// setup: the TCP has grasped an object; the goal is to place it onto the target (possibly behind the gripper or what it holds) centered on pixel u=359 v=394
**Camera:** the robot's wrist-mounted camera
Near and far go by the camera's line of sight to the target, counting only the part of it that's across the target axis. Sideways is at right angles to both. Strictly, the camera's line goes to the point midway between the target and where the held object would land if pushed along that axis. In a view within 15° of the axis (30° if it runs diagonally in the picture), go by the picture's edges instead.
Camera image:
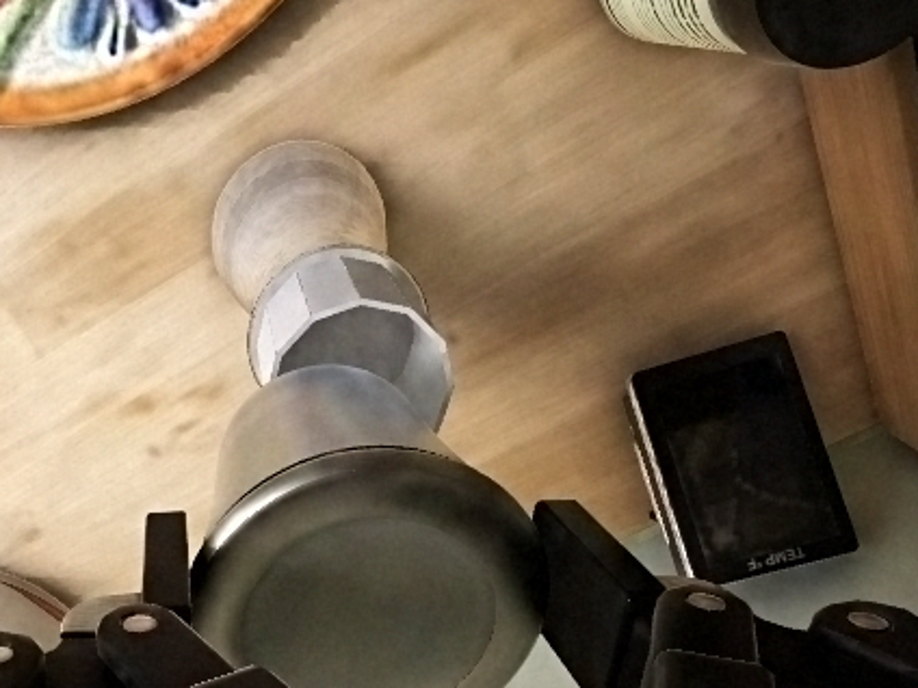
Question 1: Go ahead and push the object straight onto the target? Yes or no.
No. Swing the object's back end 3 degrees closer to the camera, pivoting on its leading end. Move the object 13 mm right and 11 mm closer to the camera. Then slide it straight on.
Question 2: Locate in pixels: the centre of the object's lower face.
[320, 463]
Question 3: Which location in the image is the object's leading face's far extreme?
[348, 545]
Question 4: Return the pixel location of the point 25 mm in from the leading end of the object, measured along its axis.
[336, 519]
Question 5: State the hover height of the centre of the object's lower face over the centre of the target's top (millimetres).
5
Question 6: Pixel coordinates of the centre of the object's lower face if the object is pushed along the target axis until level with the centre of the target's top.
[318, 455]
